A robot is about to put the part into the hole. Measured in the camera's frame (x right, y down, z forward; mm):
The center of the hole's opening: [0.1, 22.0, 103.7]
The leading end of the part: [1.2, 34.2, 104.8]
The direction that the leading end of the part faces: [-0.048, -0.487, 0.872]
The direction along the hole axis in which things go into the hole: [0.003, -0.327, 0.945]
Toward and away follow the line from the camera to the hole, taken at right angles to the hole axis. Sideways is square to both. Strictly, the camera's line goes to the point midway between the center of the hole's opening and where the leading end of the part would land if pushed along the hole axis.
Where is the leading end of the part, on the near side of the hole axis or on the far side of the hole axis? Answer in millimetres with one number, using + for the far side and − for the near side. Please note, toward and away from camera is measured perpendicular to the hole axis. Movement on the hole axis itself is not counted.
+12.0
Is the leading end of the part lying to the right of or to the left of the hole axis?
right
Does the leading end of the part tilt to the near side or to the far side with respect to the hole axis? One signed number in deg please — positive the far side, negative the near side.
-10
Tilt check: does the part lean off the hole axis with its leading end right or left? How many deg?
left, 3°
